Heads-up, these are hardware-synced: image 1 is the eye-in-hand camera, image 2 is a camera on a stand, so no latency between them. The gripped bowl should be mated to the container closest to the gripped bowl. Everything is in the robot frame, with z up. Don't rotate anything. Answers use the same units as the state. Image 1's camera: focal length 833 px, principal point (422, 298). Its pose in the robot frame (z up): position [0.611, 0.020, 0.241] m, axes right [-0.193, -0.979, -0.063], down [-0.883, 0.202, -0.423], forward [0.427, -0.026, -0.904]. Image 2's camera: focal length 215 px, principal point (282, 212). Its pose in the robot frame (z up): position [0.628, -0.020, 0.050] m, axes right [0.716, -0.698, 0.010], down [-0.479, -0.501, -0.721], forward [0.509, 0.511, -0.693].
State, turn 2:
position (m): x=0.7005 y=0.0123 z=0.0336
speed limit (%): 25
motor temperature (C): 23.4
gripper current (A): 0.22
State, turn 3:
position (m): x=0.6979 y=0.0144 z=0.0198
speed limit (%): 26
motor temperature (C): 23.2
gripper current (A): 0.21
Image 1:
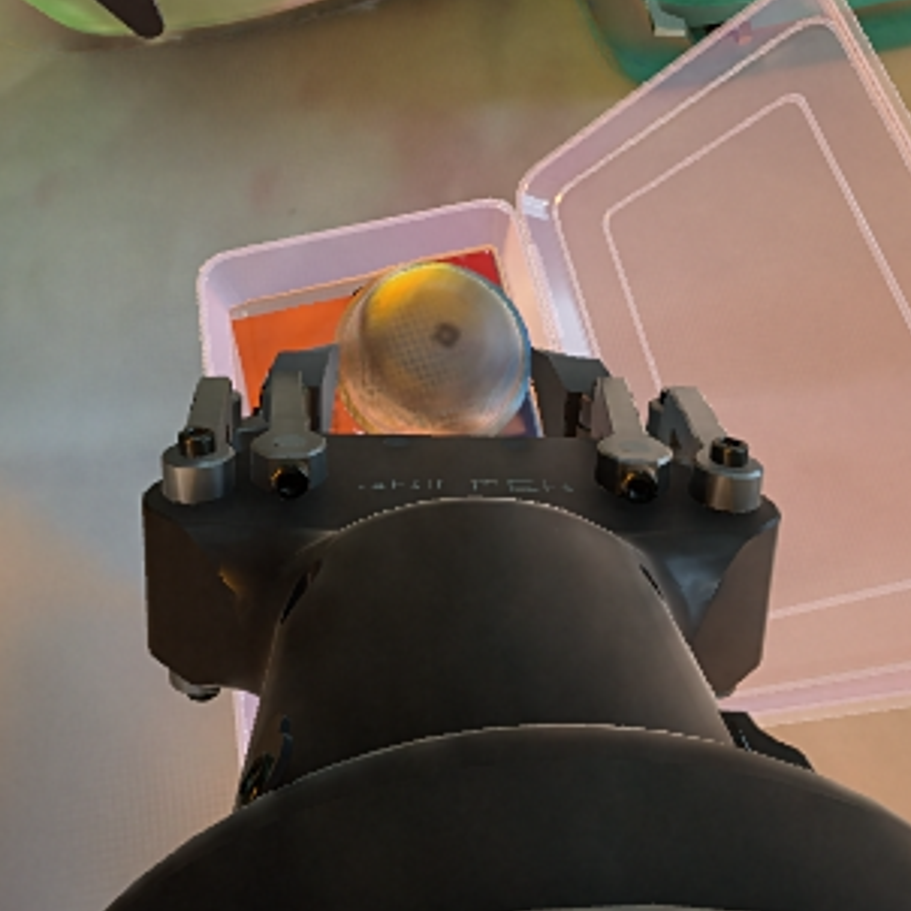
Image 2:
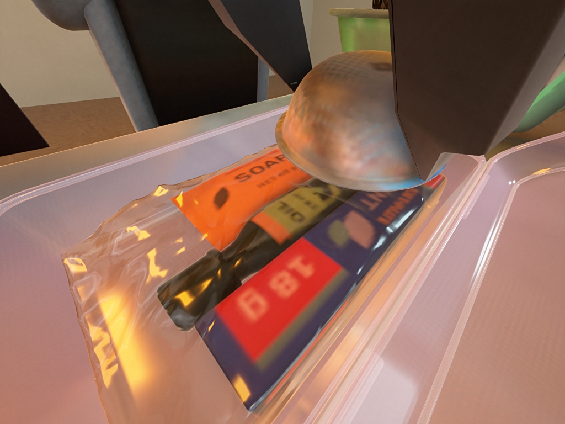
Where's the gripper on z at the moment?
0.0198
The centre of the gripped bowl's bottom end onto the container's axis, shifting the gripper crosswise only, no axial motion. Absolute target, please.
x=0.6747 y=0.0300 z=0.0198
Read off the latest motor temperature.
23.2 C
